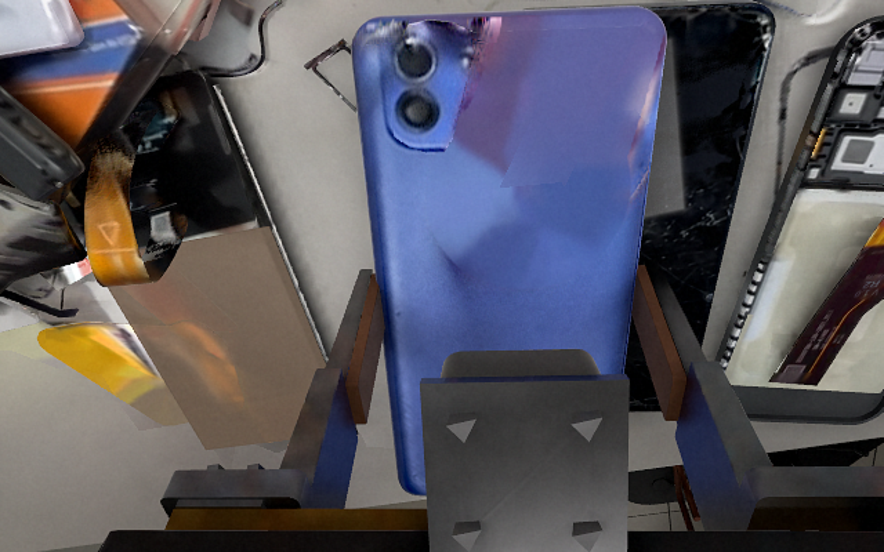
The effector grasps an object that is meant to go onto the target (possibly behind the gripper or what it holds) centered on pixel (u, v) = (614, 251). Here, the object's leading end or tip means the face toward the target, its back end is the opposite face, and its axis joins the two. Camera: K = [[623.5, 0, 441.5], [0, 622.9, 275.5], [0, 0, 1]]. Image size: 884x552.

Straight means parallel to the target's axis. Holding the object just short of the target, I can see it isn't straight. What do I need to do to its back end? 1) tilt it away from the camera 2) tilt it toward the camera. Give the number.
1

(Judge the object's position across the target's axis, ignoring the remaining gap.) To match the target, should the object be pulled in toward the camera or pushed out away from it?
Pushed out

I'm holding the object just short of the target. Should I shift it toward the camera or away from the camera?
I should shift it away from the camera.

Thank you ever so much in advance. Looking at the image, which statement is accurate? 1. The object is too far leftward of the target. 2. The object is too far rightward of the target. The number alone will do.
1

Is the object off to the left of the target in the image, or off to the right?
It's off to the left.

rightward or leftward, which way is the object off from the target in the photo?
leftward
